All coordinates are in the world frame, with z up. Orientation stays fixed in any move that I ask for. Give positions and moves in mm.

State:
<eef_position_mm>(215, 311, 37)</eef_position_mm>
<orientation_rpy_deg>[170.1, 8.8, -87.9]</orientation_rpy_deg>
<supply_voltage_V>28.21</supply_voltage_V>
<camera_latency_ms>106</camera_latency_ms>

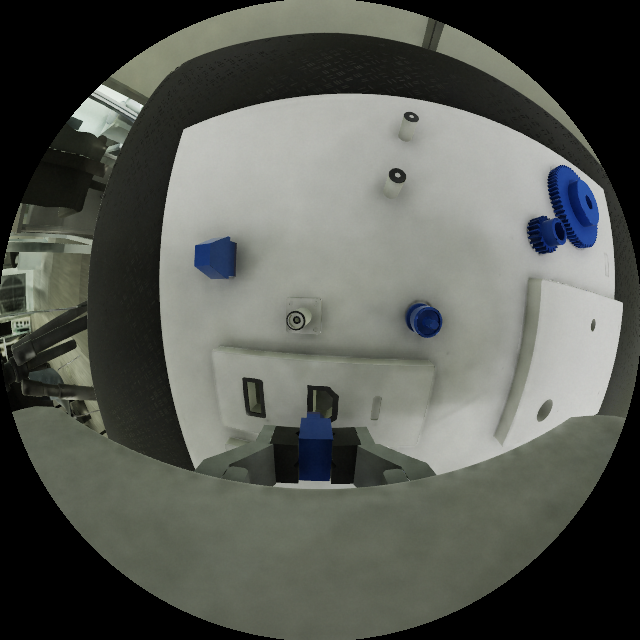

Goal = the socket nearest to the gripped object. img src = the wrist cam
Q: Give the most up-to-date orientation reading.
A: [170.1, 8.8, -87.9]
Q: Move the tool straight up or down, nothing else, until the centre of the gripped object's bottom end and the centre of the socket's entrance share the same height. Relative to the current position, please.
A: (0, 0, -12)
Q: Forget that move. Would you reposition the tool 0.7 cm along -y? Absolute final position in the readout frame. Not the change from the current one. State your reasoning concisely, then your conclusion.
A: Now at (215, 311, 37)
Move by (0, -7, 0)
x: 215 + 0 = 215
y: 311 - 7 = 304
z: 37 + 0 = 37
=> (215, 304, 37)
